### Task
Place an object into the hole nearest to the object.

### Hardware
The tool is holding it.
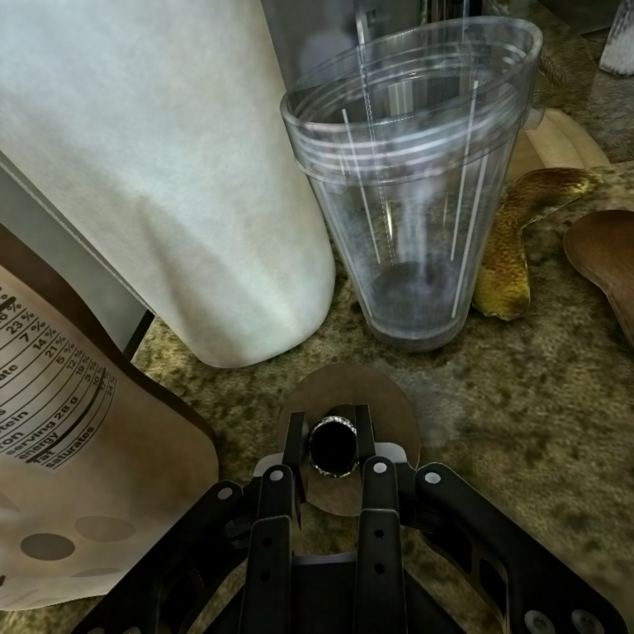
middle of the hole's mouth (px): (344, 433)
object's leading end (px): (334, 444)
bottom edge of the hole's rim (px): (345, 466)
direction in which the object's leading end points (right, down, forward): [0.11, 0.25, 0.96]
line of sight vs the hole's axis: 10.4 degrees
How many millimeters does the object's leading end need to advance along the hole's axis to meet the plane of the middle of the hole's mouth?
Hard to tell when looking along the axis: probably 2 to 23 mm. A side view would settle it.
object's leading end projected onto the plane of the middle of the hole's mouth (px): (339, 443)
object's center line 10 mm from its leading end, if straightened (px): (330, 444)
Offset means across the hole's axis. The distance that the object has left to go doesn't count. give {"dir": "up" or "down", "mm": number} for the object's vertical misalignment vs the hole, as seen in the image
{"dir": "down", "mm": 5}
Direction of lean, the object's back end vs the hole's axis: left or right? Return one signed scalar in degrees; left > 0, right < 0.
-8.3
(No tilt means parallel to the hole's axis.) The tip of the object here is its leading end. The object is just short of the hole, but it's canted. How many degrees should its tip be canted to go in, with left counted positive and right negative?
-8.3°
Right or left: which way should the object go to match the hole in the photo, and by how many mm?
Right, 3 mm
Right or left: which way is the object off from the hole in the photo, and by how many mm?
Left, 3 mm
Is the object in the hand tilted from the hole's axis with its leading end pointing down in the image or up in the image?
up
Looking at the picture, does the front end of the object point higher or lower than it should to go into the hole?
higher
